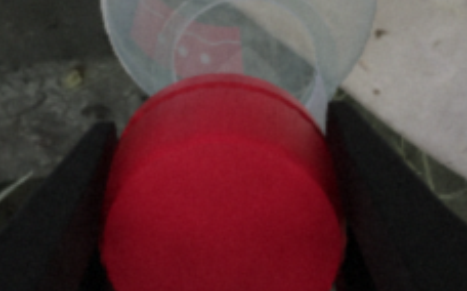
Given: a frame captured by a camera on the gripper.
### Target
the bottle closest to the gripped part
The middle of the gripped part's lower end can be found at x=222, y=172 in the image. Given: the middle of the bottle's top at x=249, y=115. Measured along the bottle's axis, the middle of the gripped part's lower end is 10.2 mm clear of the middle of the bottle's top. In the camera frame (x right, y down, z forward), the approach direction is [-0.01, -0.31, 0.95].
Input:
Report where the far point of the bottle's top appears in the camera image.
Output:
x=252, y=184
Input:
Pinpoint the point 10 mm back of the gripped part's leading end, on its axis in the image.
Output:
x=222, y=212
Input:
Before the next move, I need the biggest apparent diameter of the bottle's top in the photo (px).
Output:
159
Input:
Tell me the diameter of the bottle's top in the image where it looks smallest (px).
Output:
141
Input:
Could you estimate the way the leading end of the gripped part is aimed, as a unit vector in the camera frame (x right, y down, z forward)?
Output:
[0.01, -0.28, 0.96]
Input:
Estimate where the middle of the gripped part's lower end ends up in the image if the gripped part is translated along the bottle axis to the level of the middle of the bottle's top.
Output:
x=221, y=136
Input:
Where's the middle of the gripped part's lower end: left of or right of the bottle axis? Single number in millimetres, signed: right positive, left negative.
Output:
-4.5
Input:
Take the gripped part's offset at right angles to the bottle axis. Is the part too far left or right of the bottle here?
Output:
left
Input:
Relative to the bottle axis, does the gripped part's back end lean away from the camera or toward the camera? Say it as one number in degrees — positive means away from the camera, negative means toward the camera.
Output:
-2
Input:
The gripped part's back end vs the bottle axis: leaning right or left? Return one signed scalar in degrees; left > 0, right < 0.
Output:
1
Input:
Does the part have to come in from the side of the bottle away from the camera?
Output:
Yes
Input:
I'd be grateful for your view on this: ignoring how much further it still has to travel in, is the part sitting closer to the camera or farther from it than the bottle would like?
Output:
farther
